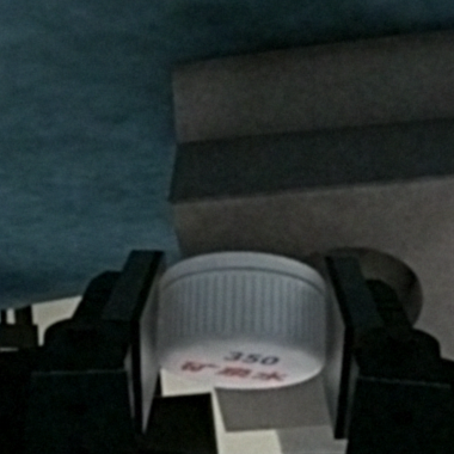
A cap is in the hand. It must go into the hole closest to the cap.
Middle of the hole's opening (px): (343, 308)
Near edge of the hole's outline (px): (343, 246)
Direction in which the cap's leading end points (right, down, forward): [0.01, -0.86, 0.51]
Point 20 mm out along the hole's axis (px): (350, 373)
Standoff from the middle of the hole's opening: 15.8 mm
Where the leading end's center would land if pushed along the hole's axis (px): (243, 236)
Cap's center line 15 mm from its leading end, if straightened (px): (241, 342)
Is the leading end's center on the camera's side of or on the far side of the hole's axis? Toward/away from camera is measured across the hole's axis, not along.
Camera's side
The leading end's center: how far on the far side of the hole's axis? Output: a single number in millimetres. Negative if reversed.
-24.0
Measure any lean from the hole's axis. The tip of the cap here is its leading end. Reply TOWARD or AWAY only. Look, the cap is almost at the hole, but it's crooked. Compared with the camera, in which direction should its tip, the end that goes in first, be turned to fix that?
AWAY
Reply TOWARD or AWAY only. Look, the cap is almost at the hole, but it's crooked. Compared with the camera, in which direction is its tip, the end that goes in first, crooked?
TOWARD
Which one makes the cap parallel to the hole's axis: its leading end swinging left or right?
Left
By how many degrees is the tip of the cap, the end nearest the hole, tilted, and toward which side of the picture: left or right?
3° to the right
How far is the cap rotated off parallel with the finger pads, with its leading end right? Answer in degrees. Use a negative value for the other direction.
0
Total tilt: 23°
